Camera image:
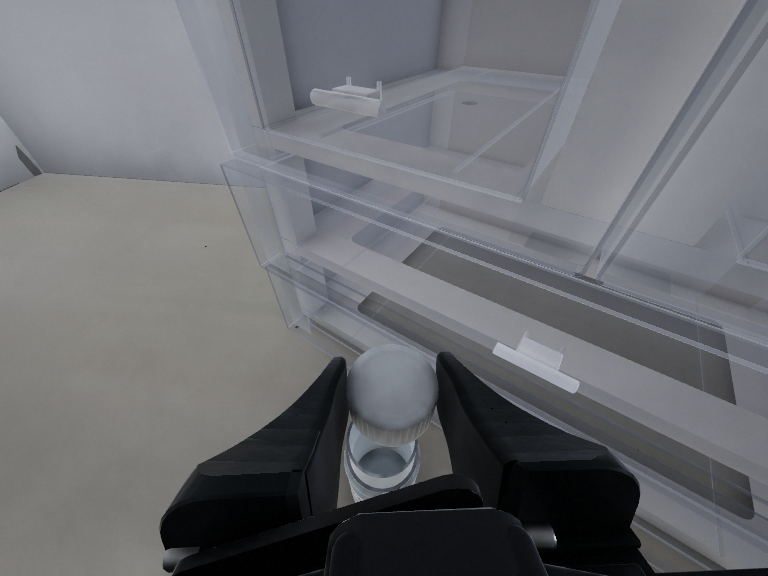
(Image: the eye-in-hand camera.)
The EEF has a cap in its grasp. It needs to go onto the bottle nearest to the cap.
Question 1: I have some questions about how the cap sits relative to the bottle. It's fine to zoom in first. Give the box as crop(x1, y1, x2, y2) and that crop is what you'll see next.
crop(270, 310, 490, 530)
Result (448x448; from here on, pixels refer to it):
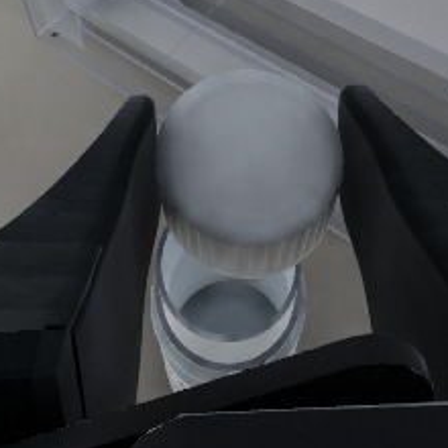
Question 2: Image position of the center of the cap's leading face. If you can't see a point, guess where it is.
[247, 188]
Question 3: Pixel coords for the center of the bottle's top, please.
[228, 259]
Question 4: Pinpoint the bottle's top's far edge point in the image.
[231, 188]
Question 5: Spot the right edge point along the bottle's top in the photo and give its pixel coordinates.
[301, 261]
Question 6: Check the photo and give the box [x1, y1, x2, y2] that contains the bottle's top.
[155, 188, 301, 342]
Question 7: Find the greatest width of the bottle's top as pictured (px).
155 px
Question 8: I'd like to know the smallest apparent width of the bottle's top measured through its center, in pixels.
145 px
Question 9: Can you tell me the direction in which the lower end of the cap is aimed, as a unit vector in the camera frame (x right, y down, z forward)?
[0.00, 0.71, 0.70]
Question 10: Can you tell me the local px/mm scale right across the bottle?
4.7
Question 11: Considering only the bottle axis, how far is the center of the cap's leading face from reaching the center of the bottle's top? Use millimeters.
12.6 mm
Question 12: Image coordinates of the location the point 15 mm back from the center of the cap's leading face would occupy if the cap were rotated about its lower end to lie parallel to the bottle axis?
[248, 152]
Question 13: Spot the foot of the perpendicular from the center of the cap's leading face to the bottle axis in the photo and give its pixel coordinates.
[228, 235]
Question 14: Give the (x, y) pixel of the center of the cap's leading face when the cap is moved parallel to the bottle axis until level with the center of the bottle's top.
[245, 214]
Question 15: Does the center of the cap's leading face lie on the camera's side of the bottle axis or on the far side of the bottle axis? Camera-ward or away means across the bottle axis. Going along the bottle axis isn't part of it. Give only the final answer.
far side
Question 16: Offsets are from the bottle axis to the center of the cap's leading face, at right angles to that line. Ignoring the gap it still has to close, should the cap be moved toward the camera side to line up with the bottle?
Yes
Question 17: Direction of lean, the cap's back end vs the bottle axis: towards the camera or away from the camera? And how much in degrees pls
towards, 1 deg
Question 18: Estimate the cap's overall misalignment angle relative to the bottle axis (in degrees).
1 deg
